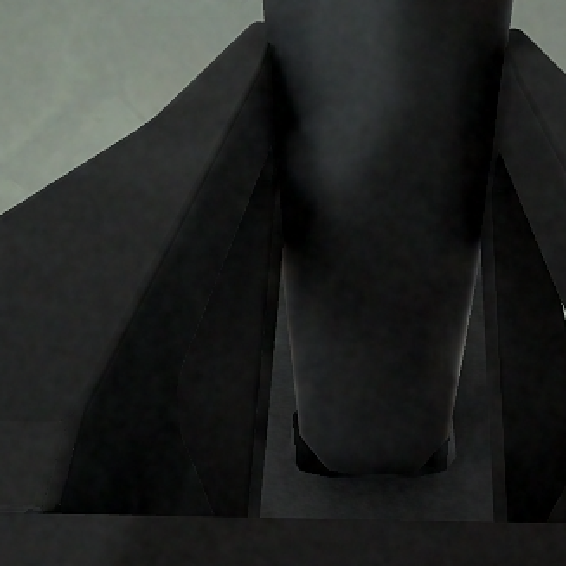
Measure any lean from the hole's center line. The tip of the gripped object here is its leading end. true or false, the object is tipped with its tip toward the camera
true
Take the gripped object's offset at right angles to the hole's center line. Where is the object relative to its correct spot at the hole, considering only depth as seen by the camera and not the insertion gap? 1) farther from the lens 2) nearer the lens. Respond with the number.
2
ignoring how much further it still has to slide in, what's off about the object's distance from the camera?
it's too close
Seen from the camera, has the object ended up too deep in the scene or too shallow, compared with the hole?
Too shallow
